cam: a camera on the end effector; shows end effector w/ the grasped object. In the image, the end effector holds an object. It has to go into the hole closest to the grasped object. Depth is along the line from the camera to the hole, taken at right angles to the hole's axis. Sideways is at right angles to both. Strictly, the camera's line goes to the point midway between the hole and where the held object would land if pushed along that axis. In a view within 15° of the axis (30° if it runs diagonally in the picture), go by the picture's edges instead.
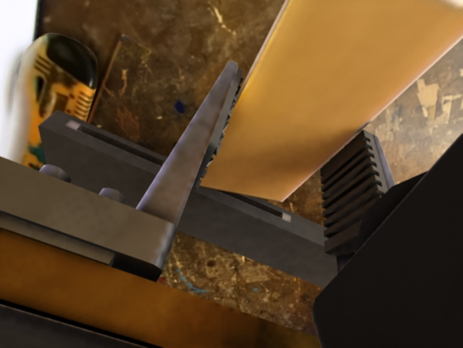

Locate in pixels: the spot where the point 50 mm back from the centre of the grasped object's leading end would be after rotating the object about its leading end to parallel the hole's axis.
(299, 116)

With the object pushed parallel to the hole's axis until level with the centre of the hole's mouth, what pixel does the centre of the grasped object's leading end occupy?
(222, 214)

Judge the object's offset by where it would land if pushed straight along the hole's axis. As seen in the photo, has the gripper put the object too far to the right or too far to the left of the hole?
It has put it too far to the left.

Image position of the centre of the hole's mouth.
(247, 200)

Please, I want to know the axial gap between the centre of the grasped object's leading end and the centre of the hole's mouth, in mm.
23.8 mm

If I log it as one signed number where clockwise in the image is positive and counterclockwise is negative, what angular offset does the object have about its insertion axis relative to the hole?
-15°

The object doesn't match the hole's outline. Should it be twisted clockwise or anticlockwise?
clockwise

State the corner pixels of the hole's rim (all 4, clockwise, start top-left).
(212, 182), (282, 212), (282, 218), (210, 187)

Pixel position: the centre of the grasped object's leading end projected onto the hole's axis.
(266, 178)

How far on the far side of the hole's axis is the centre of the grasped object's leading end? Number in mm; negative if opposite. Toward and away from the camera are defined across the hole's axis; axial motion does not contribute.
-20.0

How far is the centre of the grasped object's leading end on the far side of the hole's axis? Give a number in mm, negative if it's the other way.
-20.0

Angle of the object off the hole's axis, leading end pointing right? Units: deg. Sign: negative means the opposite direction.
-1

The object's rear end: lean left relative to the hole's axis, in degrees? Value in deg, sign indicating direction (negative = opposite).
-1

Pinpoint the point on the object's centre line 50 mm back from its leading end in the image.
(300, 117)

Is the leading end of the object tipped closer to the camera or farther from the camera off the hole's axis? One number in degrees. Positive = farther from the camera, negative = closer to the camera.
0

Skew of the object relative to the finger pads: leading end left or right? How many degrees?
0 deg

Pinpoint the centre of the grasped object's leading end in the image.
(240, 192)
